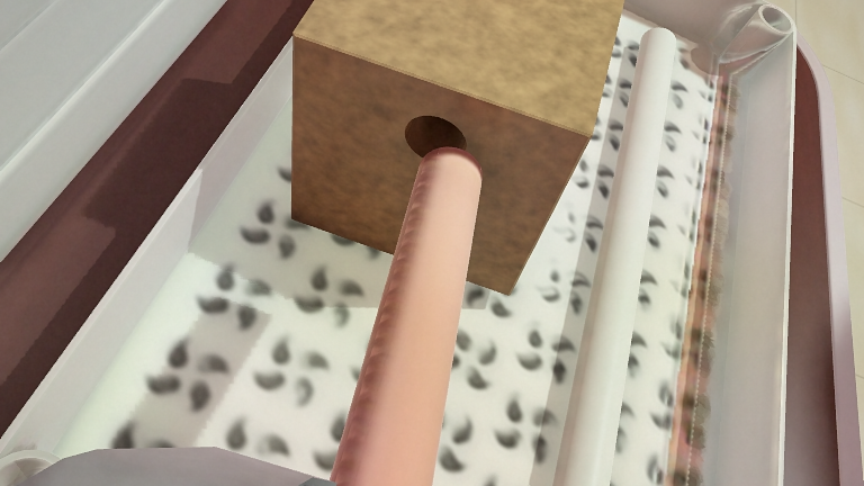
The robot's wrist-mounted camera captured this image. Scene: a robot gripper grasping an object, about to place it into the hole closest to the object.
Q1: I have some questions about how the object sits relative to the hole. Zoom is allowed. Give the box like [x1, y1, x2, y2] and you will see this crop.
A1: [280, 10, 590, 320]
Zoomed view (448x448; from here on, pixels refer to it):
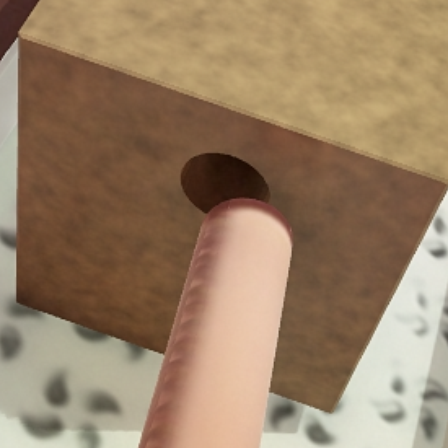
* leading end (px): [246, 237]
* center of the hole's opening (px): [224, 188]
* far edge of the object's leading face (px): [232, 272]
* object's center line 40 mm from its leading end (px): [209, 403]
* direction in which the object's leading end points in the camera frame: [0.15, -0.64, 0.76]
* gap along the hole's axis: 13 mm
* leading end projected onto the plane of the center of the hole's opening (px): [266, 186]
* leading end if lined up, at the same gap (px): [203, 239]

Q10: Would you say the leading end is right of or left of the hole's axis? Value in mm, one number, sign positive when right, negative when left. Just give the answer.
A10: 7

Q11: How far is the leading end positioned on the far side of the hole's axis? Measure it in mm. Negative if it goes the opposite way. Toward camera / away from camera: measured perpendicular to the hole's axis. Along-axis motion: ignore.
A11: -5

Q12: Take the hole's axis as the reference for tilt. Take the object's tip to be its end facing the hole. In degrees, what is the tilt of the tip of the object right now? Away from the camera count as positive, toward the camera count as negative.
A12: +15°

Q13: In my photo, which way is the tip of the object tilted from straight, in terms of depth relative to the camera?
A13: Away from the camera

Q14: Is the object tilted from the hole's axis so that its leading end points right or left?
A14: left

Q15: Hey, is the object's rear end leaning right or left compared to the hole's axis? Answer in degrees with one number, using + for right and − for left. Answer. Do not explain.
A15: 4
